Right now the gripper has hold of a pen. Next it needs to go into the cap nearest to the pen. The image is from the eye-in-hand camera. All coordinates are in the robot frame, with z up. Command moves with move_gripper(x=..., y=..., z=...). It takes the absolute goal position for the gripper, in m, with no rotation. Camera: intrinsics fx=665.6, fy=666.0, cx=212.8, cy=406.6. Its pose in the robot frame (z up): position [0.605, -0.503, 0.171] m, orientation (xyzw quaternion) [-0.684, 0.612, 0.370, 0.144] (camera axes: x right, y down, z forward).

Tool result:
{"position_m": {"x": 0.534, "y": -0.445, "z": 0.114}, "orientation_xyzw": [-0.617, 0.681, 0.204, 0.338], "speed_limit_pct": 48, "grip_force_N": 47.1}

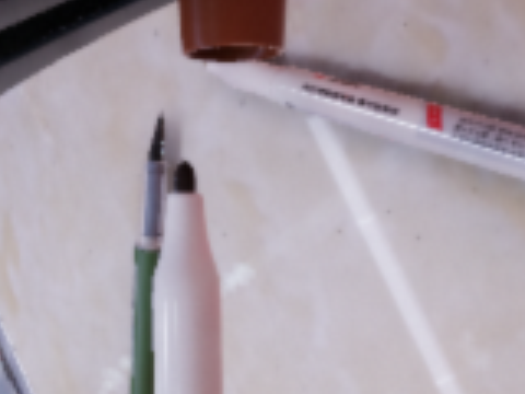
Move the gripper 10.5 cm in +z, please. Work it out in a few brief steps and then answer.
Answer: Now at {"x": 0.534, "y": -0.445, "z": 0.114}
Move by {"x": 0.000, "y": 0.000, "z": 0.105}
x: 0.534 + 0.000 = 0.534
y: -0.445 + 0.000 = -0.445
z: 0.114 + 0.105 = 0.219
=> move_gripper(x=0.534, y=-0.445, z=0.219)
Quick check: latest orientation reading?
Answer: [-0.617, 0.681, 0.204, 0.338]
